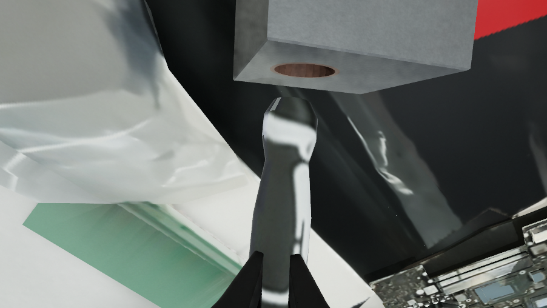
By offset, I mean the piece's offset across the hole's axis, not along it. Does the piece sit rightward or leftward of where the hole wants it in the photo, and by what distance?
Leftward, 4 mm

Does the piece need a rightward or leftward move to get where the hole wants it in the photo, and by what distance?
Rightward, 4 mm

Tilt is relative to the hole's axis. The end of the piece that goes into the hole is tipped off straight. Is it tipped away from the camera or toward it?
away

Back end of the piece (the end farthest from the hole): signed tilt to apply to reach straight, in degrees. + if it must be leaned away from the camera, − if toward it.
10°

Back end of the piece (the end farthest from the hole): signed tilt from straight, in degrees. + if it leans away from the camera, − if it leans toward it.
-10°
